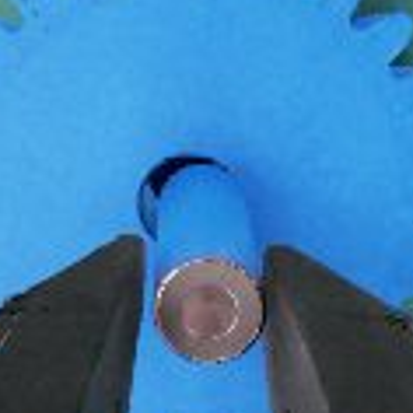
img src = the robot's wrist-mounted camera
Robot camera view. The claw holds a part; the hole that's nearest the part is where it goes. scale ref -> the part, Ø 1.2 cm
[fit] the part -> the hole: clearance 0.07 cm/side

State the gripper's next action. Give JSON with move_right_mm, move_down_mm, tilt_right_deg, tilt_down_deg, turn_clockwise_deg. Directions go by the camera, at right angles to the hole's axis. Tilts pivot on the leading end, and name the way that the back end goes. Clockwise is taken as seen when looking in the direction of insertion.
{"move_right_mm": -1.7, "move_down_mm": 0.1, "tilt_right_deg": 0, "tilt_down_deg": -6, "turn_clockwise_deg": 0}
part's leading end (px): (201, 206)
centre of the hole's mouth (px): (189, 204)
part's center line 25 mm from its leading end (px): (205, 251)
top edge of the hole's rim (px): (189, 156)
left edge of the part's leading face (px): (158, 206)
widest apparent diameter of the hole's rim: 96 px
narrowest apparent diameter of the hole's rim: 94 px
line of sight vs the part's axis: 13°
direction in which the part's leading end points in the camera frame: [-0.01, -0.24, 0.97]
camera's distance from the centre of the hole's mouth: 19.6 cm

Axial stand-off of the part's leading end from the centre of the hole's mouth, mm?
Unclear from nearly end-on: roughly 0 to 16 mm. A side view would help.
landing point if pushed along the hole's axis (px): (201, 203)
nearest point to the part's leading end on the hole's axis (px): (189, 207)
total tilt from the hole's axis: 6°
